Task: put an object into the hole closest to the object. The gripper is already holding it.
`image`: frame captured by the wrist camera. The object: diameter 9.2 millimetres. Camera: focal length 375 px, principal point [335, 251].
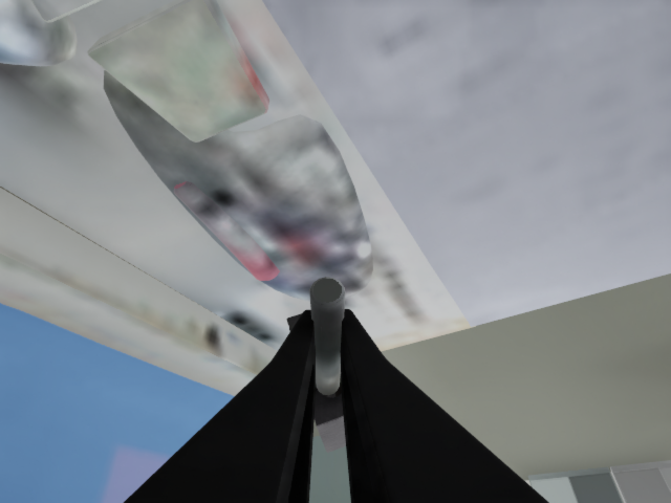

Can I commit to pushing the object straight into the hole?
Not yet. Tilt the object's back end 5° left, pivoting on its leading end. Shift the object 0.15 cm right. Then slide it straight in.
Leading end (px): [327, 384]
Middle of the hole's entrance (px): [331, 384]
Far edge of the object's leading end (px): [325, 372]
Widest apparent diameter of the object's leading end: 24 px
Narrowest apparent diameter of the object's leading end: 23 px
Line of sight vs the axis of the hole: 21°
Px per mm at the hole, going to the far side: 2.6
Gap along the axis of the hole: 0.06 cm
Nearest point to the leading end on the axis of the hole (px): [331, 383]
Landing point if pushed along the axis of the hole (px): [327, 384]
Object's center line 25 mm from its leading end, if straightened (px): [321, 356]
